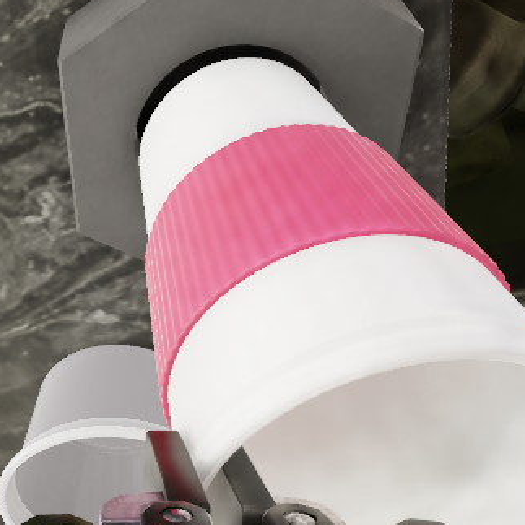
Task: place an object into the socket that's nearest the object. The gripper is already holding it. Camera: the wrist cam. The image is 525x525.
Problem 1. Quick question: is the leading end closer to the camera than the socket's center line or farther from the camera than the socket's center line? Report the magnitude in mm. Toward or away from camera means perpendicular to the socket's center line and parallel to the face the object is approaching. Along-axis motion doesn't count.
closer, 0.3 mm

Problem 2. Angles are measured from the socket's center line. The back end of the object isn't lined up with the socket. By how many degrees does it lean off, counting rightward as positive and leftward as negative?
+8°

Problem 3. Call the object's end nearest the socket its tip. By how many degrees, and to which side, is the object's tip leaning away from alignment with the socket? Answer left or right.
8 degrees, left

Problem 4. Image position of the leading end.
[230, 149]

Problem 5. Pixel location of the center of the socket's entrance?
[231, 144]

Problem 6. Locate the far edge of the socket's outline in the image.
[244, 225]

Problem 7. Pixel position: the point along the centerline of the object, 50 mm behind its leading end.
[264, 223]

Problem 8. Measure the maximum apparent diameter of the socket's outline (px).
203 px

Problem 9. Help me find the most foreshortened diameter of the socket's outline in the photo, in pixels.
177 px

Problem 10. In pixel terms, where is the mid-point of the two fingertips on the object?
[189, 470]

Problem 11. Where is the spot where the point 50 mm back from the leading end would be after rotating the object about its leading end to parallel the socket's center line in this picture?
[242, 224]

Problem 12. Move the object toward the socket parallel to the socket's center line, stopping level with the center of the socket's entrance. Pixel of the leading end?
[229, 143]
